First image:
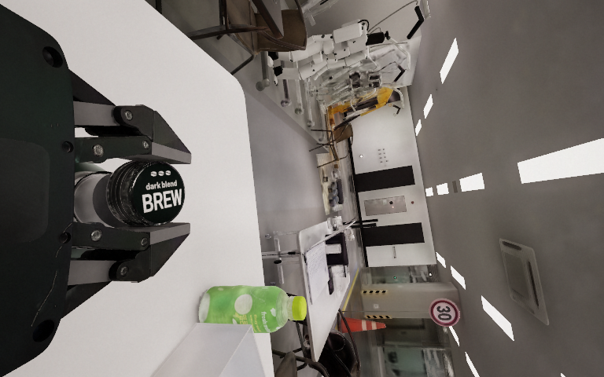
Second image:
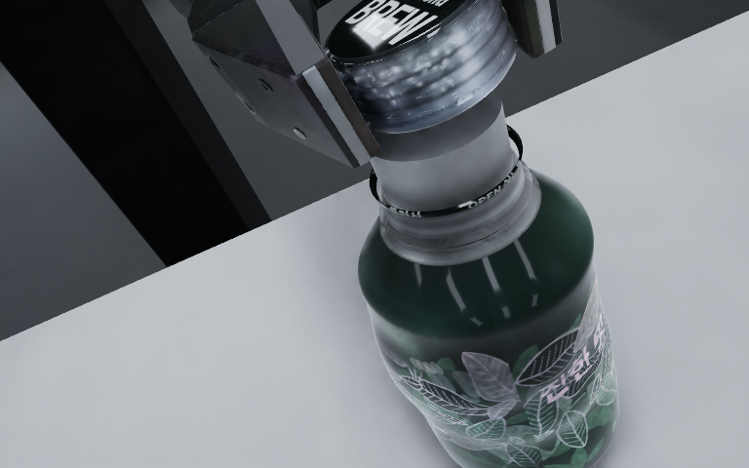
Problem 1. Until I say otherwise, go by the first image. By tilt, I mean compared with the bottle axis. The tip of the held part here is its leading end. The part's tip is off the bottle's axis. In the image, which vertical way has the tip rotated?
Up
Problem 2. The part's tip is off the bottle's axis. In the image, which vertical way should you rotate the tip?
Down
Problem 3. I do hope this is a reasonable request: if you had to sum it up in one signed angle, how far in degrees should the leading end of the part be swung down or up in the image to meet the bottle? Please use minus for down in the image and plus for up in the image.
-8°
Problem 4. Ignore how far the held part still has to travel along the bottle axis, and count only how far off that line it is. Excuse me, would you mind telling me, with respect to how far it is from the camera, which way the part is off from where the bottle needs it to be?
Too far from the camera
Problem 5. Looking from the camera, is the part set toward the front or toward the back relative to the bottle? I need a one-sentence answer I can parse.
It is set toward the back.
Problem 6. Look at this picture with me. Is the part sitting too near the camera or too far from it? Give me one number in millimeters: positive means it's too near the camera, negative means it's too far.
-2.5 mm
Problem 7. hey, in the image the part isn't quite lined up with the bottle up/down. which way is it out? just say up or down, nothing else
up
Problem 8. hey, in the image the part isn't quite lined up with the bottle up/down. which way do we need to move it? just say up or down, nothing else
down
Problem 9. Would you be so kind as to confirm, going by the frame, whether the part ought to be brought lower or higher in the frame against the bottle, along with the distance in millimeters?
Lower, 2.5 mm
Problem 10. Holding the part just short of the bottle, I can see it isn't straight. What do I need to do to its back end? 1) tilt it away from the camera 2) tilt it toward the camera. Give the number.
1
